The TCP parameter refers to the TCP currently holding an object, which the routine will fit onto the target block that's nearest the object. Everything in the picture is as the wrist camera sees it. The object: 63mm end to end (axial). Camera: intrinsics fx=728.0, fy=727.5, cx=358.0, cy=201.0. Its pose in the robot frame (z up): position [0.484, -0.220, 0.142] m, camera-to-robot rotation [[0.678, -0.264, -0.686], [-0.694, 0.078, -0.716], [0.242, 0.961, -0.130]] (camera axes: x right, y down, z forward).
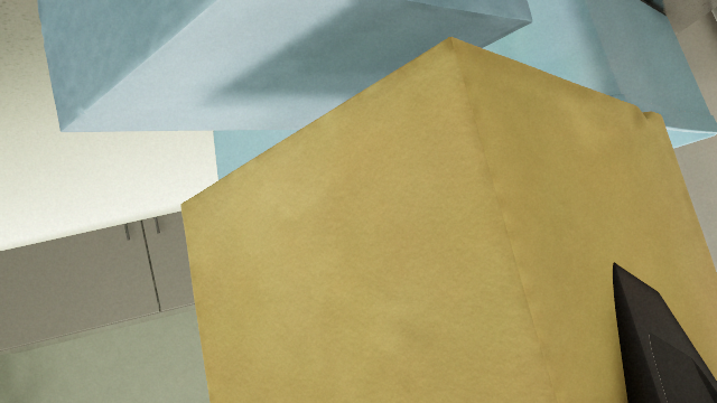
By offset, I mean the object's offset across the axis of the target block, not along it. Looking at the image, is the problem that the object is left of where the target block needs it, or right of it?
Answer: It's right of it.

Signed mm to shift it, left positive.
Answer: 17.5 mm

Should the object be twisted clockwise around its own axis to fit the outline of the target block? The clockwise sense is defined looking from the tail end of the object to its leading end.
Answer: No

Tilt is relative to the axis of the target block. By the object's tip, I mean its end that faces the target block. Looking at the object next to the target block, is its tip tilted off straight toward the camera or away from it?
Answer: Its tip is tilted off away from the camera.

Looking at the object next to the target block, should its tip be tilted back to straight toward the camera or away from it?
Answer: Its tip should be tilted back toward the camera.

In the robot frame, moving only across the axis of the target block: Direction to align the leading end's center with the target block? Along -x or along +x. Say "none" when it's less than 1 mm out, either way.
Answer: -x

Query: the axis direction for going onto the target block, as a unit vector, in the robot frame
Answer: [0.00, 0.00, -1.00]

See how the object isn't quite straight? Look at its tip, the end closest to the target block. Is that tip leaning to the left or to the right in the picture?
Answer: Right

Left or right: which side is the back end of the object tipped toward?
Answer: Left

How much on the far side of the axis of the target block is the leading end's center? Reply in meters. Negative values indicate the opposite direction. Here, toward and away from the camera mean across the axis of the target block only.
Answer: -0.0017

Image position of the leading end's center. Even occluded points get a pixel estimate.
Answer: [425, 157]

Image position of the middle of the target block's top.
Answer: [300, 76]

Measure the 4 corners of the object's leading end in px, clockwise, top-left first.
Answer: [179, 203], [449, 30], [662, 114], [413, 223]

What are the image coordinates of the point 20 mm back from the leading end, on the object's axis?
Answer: [452, 270]

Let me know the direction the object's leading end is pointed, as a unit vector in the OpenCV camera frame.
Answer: [-0.19, -0.94, 0.29]

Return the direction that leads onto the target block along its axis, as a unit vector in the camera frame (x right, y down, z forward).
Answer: [-0.24, -0.96, 0.13]

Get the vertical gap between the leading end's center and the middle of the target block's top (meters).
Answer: 0.0201

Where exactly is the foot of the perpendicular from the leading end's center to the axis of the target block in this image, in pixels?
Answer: [327, 184]

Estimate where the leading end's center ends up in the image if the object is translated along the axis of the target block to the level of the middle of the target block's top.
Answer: [396, 48]

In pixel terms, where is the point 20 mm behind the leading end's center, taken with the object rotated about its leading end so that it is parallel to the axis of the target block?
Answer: [455, 271]
